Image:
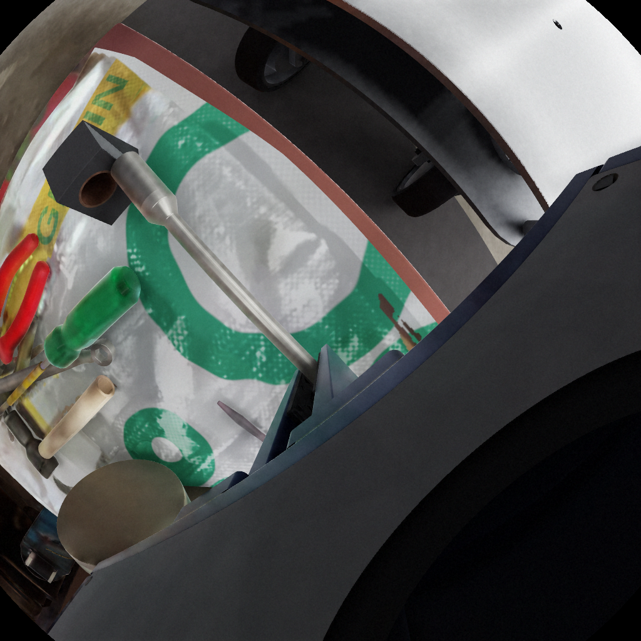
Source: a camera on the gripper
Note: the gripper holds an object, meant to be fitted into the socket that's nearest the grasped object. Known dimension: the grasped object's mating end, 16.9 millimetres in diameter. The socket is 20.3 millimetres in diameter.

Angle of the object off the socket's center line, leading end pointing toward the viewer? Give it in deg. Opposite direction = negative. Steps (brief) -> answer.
If it were straight, the object would be seen about 44° from end-on
It's seen about 50° from end-on
Its back end leans 50 - 44 = 6° away from the viewer, so its leading end points toward the viewer
Answer: 6
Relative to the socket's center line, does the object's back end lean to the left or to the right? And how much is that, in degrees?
2 deg right
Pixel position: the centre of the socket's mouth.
[98, 189]
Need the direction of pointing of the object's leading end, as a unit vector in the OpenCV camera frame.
[-0.67, -0.72, -0.16]
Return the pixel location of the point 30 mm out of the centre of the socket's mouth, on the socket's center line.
[122, 225]
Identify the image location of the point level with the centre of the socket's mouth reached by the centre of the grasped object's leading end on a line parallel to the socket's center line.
[122, 161]
